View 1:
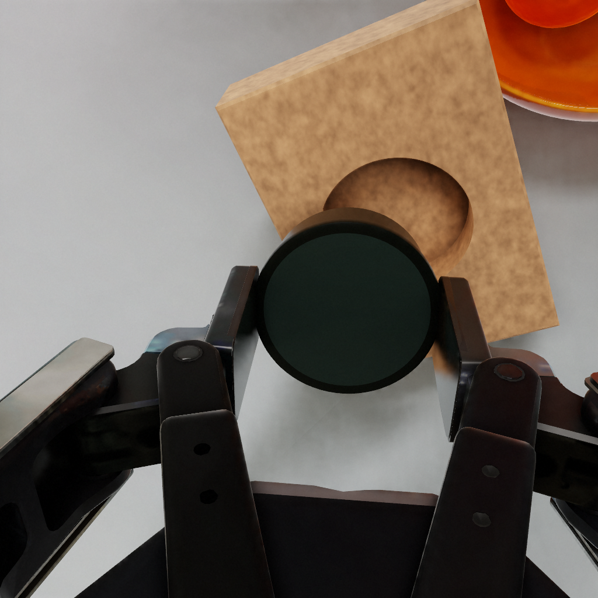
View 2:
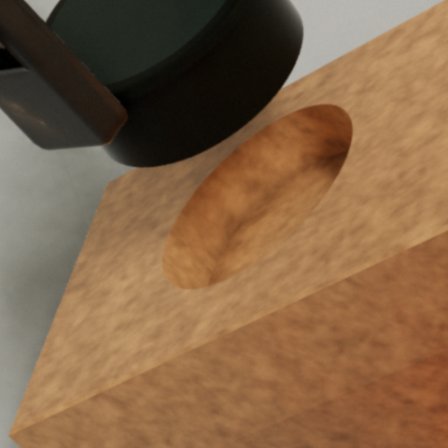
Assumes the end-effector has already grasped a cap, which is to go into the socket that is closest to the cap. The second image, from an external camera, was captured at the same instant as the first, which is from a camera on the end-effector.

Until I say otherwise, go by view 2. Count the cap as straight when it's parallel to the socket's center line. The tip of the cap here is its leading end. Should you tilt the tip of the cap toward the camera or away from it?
toward
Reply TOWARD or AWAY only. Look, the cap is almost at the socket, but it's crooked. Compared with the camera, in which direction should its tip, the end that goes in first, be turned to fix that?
TOWARD
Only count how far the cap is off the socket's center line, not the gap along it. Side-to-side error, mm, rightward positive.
7 mm
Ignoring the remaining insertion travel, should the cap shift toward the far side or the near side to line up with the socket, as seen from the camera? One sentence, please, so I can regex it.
It should shift toward the near side.
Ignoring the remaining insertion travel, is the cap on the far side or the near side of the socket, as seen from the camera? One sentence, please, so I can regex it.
It is on the far side.
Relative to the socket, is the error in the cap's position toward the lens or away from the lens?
Away from the lens
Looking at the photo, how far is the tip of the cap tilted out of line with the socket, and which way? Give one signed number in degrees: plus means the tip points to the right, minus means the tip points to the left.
-6°
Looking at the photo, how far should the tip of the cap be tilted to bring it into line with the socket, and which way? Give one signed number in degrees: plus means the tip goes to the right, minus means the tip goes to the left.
6°
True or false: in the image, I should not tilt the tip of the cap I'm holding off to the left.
True
